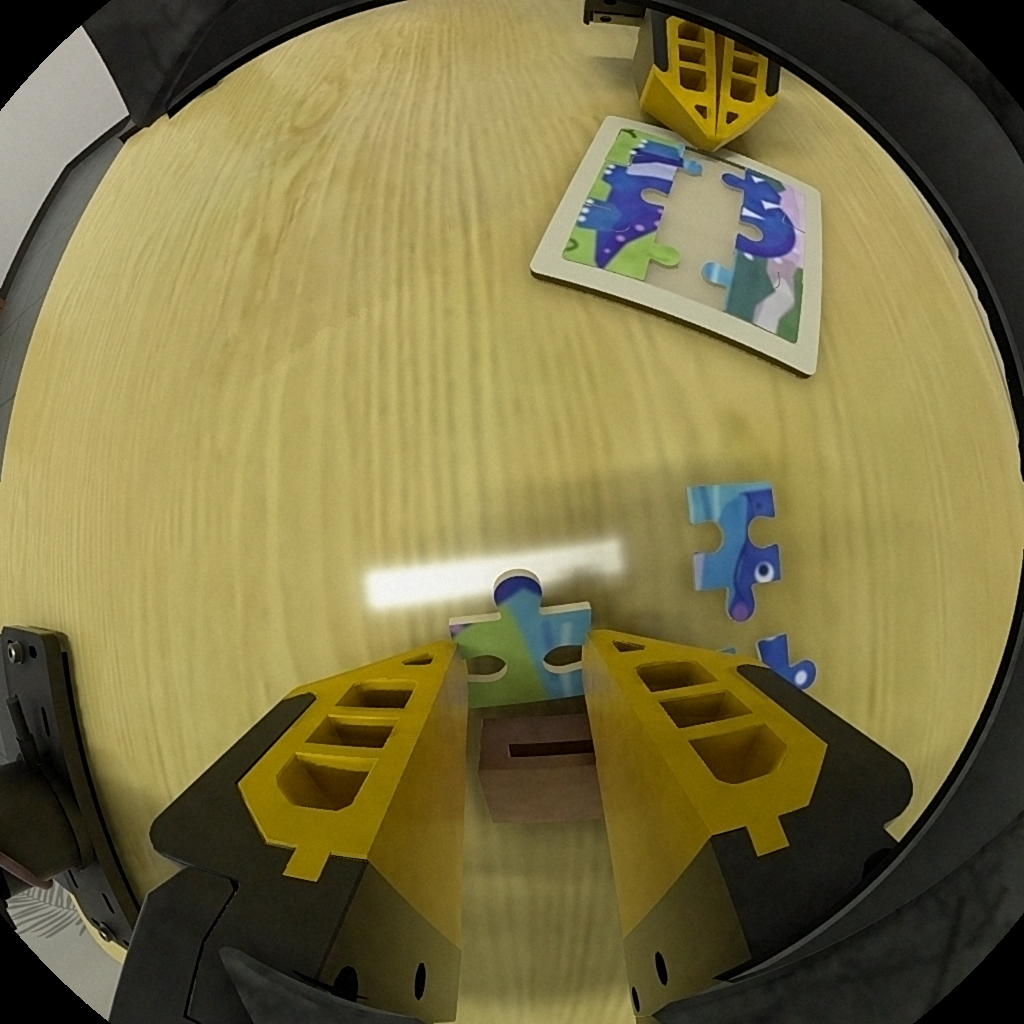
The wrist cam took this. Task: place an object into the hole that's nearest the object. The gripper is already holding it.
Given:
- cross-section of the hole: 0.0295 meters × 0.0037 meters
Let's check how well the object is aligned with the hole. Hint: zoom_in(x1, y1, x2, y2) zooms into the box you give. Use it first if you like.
zoom_in(360, 520, 740, 900)
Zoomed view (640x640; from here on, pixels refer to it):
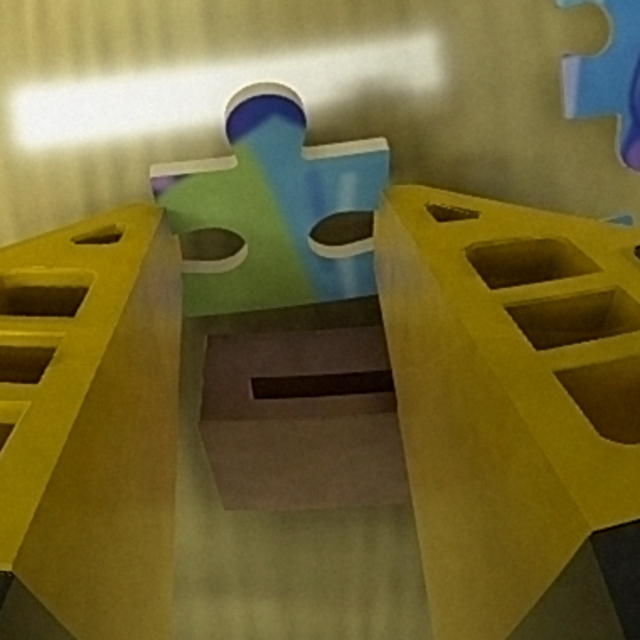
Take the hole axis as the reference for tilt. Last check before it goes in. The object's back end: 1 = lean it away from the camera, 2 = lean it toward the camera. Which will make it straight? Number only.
1
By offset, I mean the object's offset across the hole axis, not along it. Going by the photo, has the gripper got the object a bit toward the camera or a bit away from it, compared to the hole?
A bit away from the camera, 12.9 mm.
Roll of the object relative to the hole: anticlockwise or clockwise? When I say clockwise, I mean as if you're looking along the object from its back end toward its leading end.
Anticlockwise
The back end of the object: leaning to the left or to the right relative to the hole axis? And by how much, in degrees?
1° right
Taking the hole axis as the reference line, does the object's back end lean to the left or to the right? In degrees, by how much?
1° right
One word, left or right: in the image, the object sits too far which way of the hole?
left
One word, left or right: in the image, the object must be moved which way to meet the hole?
right
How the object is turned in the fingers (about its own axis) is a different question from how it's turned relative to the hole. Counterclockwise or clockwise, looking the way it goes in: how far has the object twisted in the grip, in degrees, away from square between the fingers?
counterclockwise, 3 degrees
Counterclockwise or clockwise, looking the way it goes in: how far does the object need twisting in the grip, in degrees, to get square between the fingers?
clockwise, 3 degrees
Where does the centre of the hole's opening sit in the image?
(360, 382)
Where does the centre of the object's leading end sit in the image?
(283, 301)
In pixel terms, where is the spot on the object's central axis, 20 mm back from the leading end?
(274, 210)
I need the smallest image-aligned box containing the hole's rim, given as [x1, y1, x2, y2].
[249, 361, 471, 399]
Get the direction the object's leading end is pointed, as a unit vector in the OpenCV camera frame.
[0.08, 0.85, 0.52]
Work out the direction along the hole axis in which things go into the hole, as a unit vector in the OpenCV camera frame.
[0.09, 0.89, 0.44]
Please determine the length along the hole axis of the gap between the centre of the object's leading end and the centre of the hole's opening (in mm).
3.3
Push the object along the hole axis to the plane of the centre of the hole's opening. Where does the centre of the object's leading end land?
(284, 315)
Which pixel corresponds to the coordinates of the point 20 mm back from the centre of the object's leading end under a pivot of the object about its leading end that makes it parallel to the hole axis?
(272, 199)
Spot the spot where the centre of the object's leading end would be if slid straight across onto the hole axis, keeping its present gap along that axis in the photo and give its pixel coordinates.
(360, 369)
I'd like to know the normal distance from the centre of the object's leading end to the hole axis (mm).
16.3
